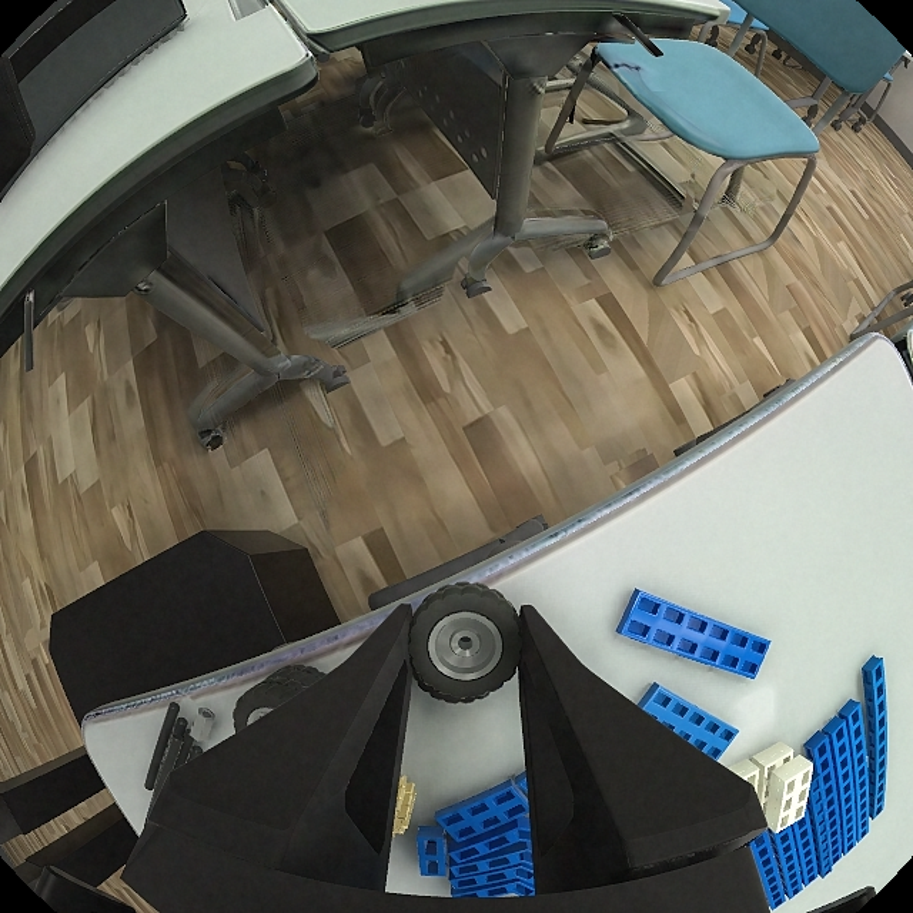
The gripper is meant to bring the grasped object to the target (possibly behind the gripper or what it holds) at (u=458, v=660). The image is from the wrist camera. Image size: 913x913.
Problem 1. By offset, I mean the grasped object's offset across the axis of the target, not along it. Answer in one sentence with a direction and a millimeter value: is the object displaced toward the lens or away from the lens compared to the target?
It is displaced 9.7 mm toward the lens.
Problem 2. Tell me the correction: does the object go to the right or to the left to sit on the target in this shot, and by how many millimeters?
To the left, 1.3 millimeters
